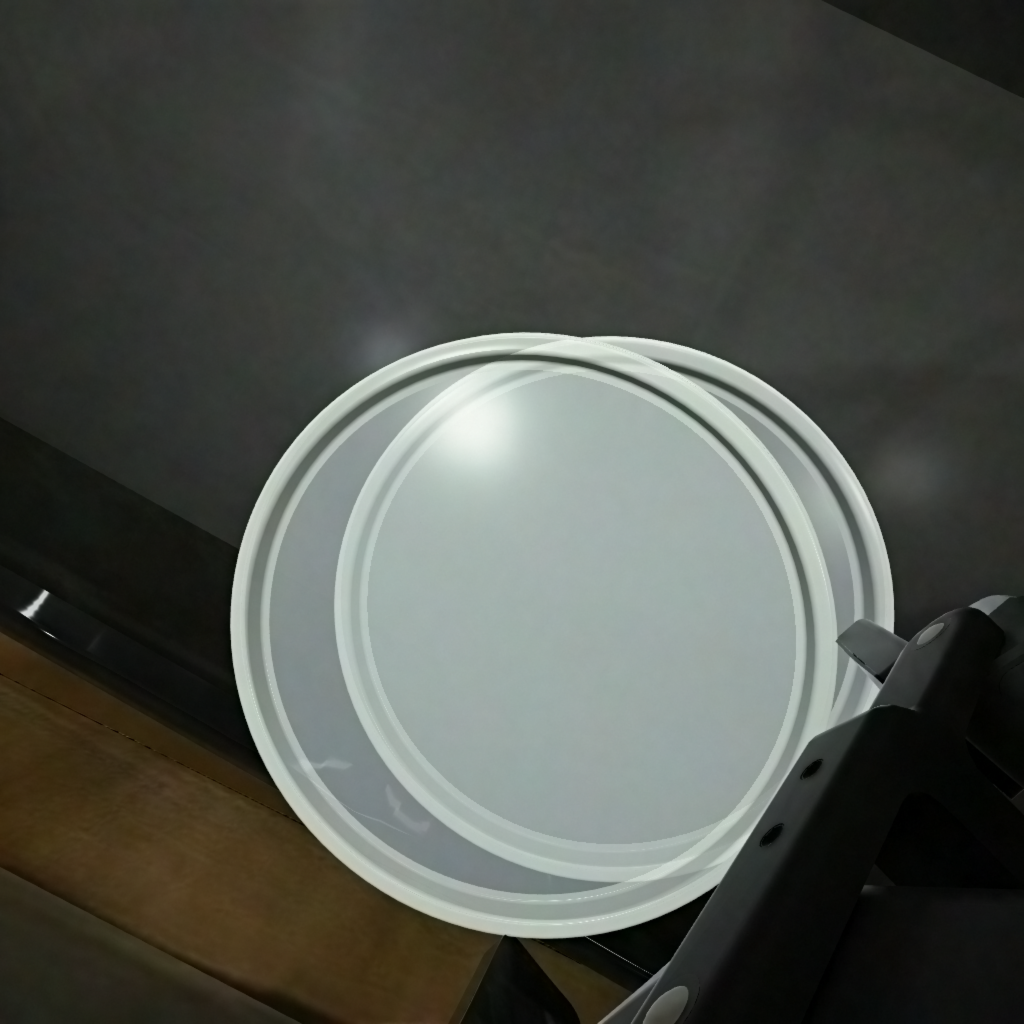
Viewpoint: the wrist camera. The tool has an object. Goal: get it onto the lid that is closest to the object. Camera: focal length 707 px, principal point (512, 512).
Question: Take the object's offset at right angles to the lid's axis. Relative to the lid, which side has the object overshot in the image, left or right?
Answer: Left

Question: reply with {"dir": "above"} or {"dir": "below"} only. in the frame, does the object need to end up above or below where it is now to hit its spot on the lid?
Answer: {"dir": "above"}

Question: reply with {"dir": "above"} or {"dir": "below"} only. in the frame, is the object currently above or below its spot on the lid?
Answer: {"dir": "below"}

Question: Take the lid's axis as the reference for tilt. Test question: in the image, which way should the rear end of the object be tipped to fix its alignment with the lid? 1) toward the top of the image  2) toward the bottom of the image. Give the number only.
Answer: 2

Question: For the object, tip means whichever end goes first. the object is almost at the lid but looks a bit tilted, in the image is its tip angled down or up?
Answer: its tip is angled down.

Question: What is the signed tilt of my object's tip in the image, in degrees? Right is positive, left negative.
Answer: 3.3°
